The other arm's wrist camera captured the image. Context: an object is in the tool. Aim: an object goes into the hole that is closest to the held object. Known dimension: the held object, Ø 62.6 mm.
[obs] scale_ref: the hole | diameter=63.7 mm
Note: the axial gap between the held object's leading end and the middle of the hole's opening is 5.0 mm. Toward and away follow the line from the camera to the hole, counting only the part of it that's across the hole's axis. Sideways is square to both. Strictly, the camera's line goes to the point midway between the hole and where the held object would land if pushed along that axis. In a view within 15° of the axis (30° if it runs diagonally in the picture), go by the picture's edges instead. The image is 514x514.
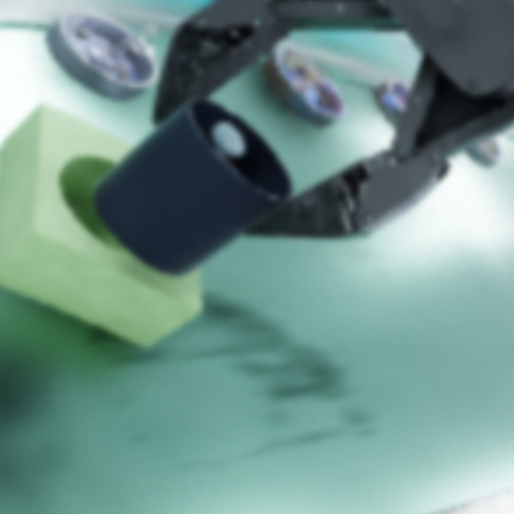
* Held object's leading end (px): (143, 227)
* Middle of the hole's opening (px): (117, 205)
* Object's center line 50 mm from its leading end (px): (214, 170)
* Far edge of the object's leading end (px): (164, 210)
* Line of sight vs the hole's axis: 53 degrees
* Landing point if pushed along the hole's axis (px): (137, 232)

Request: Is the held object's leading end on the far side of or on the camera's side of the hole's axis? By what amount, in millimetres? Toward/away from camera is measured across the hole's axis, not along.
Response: Hard to tell from this view: somewhere between 10 mm to the camera's side and 3 mm to the far side. I'd look again from closer, or from another side.

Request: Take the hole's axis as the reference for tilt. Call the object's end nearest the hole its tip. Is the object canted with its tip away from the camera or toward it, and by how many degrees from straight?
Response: Tip toward the camera, 9°

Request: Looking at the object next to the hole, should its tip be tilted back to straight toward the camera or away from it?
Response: Its tip should be tilted back away from the camera.
